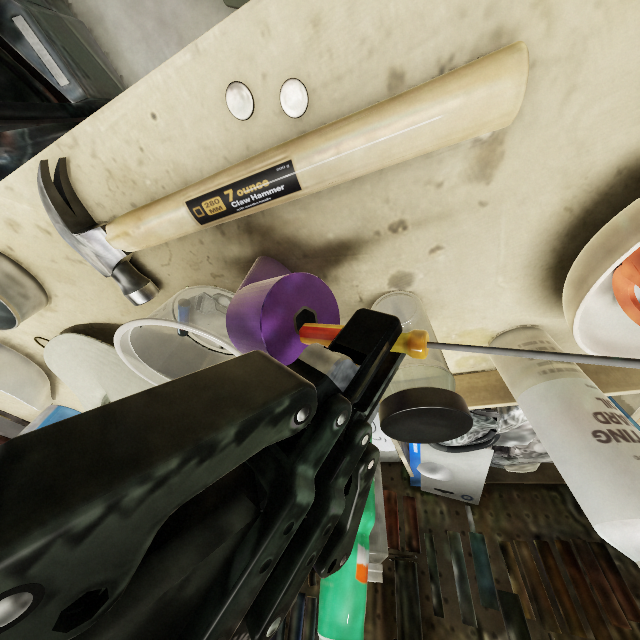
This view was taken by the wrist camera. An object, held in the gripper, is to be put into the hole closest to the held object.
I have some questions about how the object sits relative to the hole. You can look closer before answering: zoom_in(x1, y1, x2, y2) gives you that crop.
zoom_in(280, 280, 380, 380)
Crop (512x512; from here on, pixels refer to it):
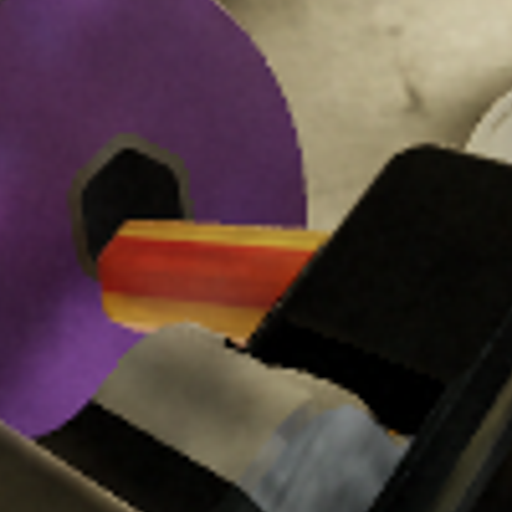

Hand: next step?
Swing the object's tail end 14° to the near side, pivoting on its leading end. Move the object 6.5 mm toward the top of the picture and 1.8 mm to the far side. Then slide it straight in.

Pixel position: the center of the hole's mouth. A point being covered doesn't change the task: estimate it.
[134, 214]

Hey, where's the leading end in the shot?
[127, 275]

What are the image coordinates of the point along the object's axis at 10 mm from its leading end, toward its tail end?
[204, 282]

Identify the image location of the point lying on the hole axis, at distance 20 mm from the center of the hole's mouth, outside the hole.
[263, 218]

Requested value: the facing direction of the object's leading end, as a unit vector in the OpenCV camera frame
[-0.81, -0.04, 0.58]

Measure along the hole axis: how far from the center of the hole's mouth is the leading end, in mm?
1.8 mm

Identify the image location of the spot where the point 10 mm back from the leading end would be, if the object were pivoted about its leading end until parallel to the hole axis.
[188, 280]

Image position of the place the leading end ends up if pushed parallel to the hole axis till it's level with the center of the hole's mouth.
[117, 274]

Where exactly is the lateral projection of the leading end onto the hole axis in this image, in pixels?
[144, 214]

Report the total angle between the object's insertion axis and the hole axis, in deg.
14
